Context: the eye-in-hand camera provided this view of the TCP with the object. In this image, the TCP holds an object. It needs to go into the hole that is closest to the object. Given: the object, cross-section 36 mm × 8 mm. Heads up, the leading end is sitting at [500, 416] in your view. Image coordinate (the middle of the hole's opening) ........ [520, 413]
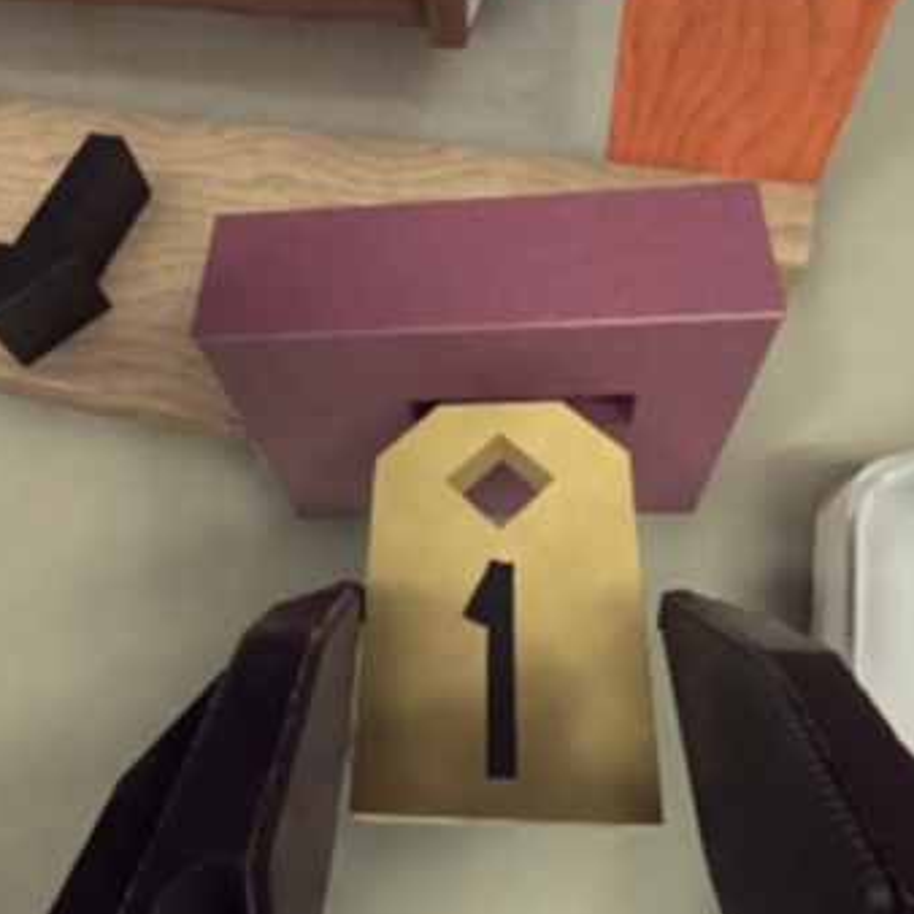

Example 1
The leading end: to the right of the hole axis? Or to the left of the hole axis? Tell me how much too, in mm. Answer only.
left, 3 mm

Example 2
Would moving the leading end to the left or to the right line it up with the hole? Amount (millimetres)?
right, 3 mm

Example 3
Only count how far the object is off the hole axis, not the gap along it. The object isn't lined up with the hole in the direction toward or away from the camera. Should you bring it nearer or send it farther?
Farther

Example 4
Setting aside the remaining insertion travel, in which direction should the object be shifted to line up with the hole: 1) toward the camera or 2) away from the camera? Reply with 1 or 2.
2

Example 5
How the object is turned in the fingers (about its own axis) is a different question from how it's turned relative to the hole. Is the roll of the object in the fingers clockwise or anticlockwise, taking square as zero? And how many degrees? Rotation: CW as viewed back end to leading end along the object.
anticlockwise, 6°

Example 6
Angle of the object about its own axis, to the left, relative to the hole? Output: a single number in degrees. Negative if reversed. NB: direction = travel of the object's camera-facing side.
0

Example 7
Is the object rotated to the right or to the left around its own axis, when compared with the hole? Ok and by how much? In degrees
0°

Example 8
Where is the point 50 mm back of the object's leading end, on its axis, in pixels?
[502, 761]

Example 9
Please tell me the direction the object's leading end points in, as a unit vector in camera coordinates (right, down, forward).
[0.04, -0.88, 0.47]

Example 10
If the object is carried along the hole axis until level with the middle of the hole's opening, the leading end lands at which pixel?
[499, 377]
